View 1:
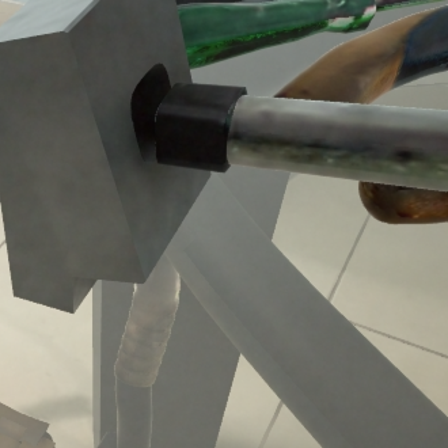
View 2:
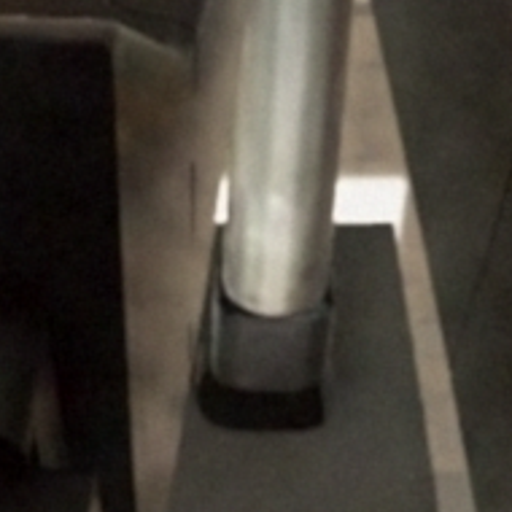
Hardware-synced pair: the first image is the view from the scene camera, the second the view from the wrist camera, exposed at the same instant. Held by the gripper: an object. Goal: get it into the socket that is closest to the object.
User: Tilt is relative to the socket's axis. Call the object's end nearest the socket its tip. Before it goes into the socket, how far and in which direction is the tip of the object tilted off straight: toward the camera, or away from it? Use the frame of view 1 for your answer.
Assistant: 6.6° toward the camera
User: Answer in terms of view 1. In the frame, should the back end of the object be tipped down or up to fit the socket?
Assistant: up
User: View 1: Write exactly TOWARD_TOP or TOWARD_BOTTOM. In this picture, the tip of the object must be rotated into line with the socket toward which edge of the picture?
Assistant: TOWARD_BOTTOM
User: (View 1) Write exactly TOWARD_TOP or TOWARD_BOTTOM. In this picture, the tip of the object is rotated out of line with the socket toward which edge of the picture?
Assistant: TOWARD_TOP
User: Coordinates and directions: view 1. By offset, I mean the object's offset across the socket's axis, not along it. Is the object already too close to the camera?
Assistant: No
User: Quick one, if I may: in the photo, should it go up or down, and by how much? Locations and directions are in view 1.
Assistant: Up, 1.9 mm
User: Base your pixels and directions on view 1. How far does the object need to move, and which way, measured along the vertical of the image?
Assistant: 1.9 mm toward the top
